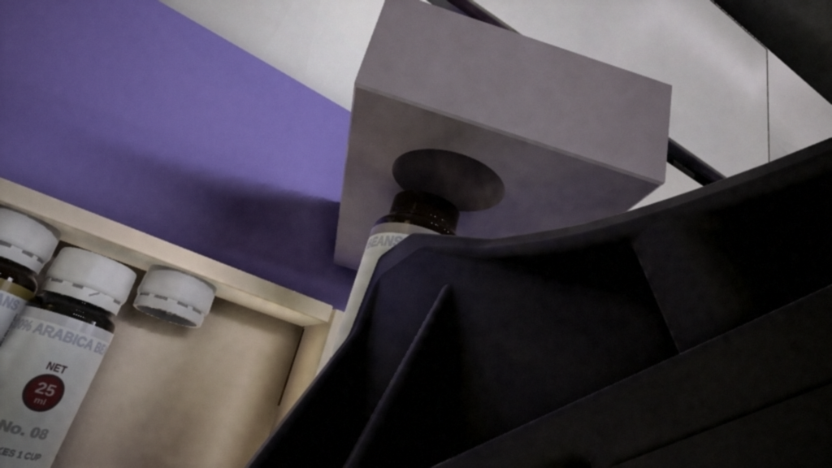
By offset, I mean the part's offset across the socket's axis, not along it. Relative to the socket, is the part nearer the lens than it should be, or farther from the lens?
Farther

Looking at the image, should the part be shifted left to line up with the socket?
No
